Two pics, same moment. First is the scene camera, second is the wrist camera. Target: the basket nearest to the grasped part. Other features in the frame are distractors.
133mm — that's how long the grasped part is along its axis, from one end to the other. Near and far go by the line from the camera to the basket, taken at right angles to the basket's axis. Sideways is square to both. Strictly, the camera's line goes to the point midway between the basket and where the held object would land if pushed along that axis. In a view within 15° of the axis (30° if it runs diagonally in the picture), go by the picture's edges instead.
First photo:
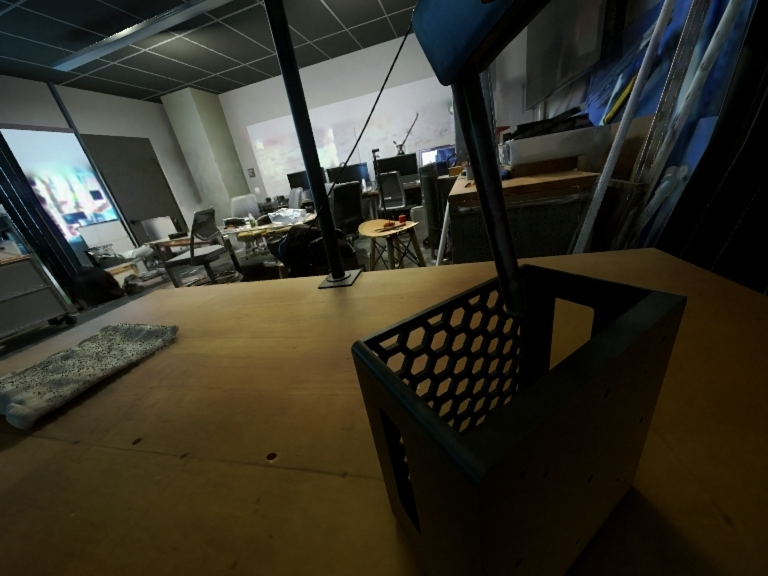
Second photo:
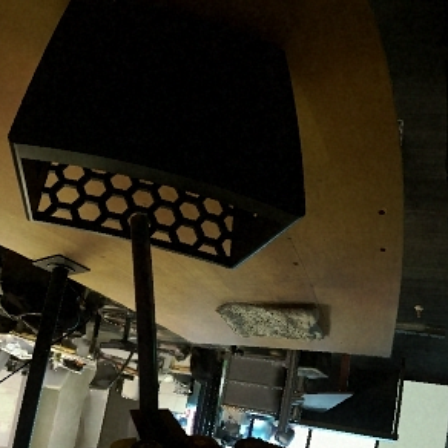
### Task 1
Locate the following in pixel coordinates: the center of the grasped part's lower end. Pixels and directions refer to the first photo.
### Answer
(517, 311)

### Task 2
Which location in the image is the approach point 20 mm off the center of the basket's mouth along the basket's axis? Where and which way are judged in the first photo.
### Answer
(508, 277)

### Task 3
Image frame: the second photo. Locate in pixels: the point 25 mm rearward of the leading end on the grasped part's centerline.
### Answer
(142, 263)

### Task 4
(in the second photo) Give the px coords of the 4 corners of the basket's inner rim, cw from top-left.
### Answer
(19, 157), (285, 224), (231, 267), (32, 220)

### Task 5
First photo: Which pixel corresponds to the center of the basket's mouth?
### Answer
(507, 316)

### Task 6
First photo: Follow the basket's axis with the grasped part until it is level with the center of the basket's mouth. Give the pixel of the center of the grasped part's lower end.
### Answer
(516, 315)

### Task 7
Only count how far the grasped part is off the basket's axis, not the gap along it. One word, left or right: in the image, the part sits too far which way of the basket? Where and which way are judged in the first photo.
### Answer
right

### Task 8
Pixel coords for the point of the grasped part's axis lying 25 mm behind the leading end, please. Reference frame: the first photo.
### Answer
(506, 265)

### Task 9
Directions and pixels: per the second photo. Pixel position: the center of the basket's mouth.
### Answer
(145, 216)

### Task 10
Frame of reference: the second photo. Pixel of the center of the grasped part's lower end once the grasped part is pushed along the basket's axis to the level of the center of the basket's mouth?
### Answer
(139, 212)

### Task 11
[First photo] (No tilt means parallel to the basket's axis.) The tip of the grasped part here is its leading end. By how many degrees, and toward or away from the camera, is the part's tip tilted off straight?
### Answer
9.7 degrees, away from the camera.

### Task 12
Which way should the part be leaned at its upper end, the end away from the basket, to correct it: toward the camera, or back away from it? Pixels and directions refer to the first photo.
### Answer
Back away from it

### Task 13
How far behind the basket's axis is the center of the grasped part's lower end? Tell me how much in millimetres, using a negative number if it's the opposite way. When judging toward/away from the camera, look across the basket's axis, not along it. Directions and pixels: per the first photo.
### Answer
1.8

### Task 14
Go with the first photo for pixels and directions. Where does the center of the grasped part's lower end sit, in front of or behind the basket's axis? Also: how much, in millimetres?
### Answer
1.8 mm behind

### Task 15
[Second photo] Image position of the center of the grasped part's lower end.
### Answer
(138, 216)

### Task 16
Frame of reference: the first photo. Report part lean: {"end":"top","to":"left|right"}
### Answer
{"end":"top","to":"left"}

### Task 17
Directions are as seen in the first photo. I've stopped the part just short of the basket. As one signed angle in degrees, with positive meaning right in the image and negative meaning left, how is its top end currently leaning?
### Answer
-10.2°

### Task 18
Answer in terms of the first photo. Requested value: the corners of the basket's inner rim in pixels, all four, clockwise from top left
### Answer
(362, 342), (527, 265), (654, 291), (462, 438)

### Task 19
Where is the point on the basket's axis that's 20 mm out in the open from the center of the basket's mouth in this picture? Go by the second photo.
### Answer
(139, 250)

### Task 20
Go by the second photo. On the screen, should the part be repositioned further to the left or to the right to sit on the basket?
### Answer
It should be repositioned further to the right.

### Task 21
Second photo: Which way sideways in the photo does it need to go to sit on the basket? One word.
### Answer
right
